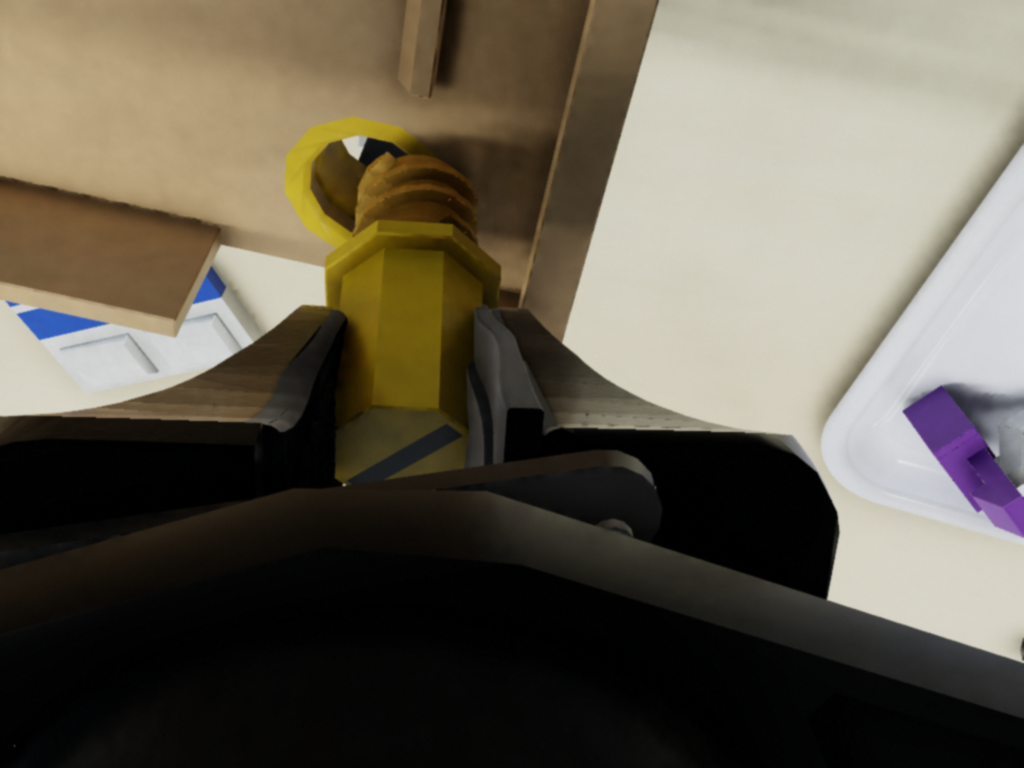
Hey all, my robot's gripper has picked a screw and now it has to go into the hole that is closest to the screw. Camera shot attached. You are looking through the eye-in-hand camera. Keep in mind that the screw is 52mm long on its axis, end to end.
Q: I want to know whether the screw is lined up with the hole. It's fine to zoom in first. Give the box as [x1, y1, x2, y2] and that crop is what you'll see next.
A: [210, 40, 710, 540]
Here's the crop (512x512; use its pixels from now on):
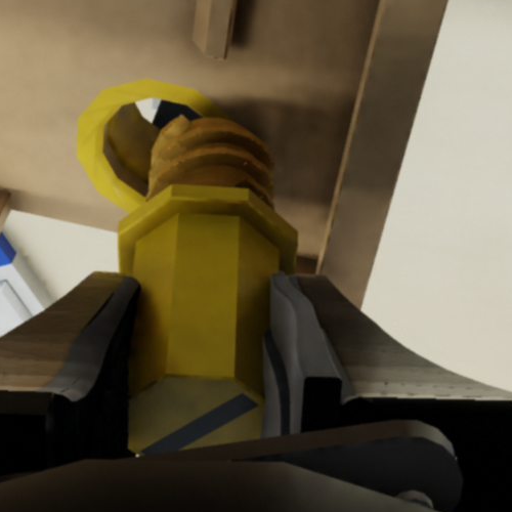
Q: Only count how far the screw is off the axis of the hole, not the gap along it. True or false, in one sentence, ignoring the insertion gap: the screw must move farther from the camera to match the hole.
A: True, it must move farther from the camera.
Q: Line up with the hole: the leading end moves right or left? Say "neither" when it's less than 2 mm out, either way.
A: left
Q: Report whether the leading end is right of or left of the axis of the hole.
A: right
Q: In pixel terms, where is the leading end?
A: x=213, y=154
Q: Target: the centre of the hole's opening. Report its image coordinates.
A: x=163, y=156
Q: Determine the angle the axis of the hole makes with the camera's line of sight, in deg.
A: 39 degrees
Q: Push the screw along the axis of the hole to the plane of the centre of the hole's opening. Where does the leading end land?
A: x=217, y=139
